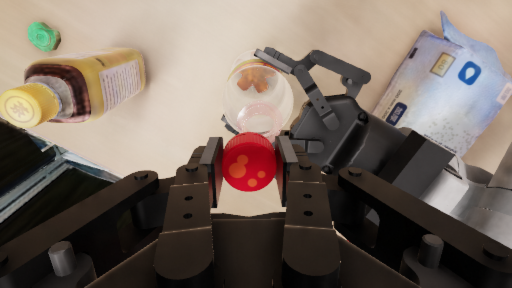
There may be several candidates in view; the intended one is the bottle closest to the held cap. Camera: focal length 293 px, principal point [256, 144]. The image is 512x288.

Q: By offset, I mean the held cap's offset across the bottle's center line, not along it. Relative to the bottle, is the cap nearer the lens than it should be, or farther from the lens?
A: Farther
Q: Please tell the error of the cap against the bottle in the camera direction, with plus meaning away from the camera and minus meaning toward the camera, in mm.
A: +2.8 mm
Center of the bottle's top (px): [260, 130]
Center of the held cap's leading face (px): [249, 156]
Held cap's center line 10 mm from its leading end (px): [249, 164]
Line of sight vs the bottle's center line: 20°
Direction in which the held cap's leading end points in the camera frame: [-0.04, -0.37, 0.93]
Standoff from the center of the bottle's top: 32.8 mm
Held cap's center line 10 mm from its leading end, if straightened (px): [249, 164]
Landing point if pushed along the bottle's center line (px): [248, 135]
